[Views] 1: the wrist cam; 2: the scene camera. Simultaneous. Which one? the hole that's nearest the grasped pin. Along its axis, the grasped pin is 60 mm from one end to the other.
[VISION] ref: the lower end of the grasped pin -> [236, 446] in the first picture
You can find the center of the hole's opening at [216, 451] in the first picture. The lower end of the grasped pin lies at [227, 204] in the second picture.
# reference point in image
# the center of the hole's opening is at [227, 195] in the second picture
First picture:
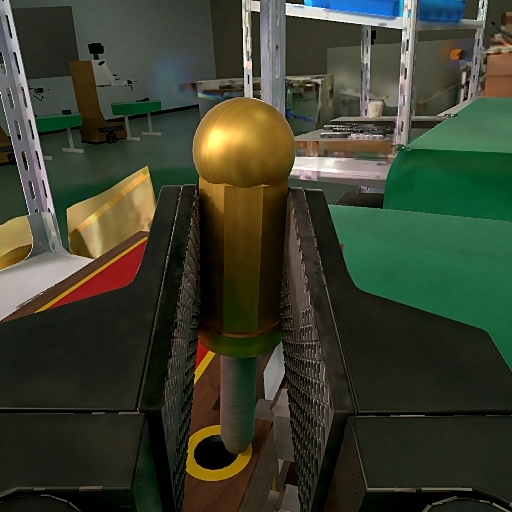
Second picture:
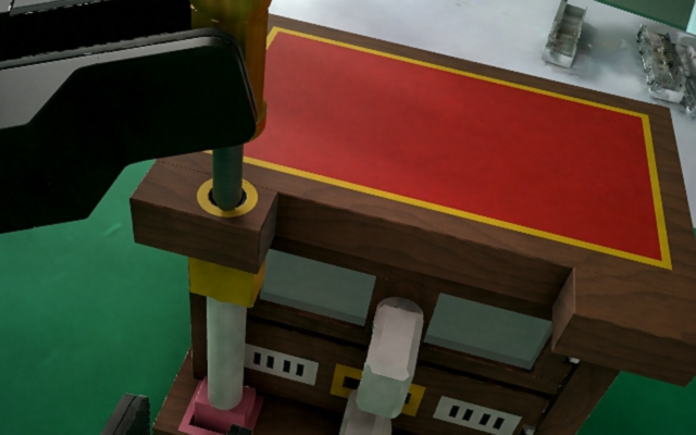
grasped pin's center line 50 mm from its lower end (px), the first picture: [243, 173]
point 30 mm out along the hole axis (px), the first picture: [199, 307]
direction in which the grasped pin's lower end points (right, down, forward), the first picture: [-0.04, 0.92, 0.39]
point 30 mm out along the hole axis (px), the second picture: [229, 79]
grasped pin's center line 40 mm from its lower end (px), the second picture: [229, 50]
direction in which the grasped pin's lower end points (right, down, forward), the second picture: [-0.14, 0.64, 0.76]
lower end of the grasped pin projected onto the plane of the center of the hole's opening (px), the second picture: [227, 208]
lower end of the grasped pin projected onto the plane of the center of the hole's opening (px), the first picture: [237, 450]

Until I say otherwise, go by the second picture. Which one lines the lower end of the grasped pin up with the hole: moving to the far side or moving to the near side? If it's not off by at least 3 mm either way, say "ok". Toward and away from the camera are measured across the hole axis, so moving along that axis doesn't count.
far side

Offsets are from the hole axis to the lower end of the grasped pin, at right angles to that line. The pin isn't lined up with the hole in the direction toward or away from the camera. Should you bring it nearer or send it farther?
Farther

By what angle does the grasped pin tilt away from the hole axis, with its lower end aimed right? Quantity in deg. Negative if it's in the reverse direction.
0.1

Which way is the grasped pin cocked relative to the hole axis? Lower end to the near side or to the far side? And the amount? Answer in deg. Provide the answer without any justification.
far side, 5.3°

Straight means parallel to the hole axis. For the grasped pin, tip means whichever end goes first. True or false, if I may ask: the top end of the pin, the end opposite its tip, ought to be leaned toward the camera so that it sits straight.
False

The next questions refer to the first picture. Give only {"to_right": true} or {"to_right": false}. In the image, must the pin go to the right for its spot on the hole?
{"to_right": false}
